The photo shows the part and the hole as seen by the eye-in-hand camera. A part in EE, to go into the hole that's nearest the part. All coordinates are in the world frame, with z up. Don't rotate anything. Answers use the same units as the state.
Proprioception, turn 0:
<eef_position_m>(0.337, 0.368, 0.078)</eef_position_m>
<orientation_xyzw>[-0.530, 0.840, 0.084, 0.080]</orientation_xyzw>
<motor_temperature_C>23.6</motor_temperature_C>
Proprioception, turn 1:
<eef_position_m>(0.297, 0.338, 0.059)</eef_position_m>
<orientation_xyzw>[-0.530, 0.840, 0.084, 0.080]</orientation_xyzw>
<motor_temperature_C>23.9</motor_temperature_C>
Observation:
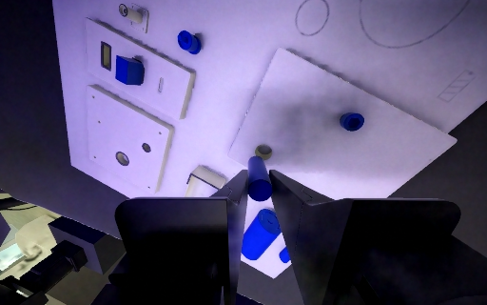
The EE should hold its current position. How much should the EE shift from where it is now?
(0.000, 0.000, 0.000)

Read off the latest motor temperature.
23.9 C

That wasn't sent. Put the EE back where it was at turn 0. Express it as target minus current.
(0.040, 0.030, 0.019)
